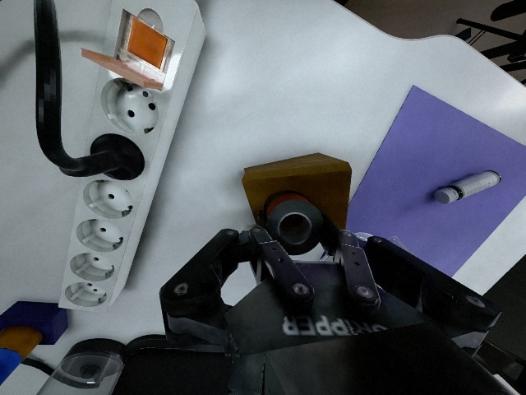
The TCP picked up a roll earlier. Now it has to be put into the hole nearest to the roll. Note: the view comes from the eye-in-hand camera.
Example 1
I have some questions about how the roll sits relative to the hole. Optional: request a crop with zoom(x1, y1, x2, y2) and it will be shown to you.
zoom(250, 160, 350, 260)
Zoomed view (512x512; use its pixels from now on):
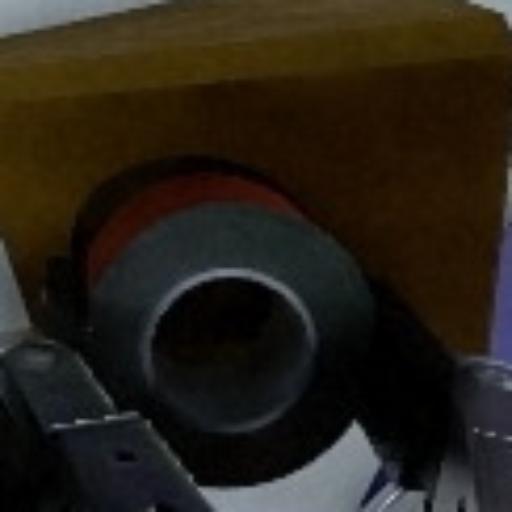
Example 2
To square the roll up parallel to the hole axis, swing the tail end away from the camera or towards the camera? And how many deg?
27° away
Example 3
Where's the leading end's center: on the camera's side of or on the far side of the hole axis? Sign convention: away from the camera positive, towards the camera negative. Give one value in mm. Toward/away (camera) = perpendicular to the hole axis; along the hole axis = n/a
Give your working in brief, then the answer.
Leading end at (205, 301), hole at (192, 258)
Gap along the axis ≈ 12.9 mm
Pushed straight in, it lands at (208, 258)
Its miss has a component of 2.2 px towards the camera
Scale that way ≈ 3.5 px/mm
Offset = 2.2 / 3.5 = 0.6 mm
So: -0.6
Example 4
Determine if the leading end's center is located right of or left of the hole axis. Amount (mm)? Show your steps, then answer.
Leading end at (205, 301), hole at (192, 258)
Gap along the axis ≈ 12.9 mm
Pushed straight in, it lands at (208, 258)
Its miss has a component of 14.9 px right
Scale that way ≈ 4.81 px/mm
Offset = 14.9 / 4.81 = 3.1 mm
So: 3.1 mm right
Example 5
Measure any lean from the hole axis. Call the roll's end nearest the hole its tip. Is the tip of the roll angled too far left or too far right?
Too far left
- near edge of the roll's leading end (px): (203, 172)
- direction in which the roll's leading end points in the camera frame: [0.00, -0.20, 0.98]
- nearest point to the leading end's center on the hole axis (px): (189, 302)
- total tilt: 29°
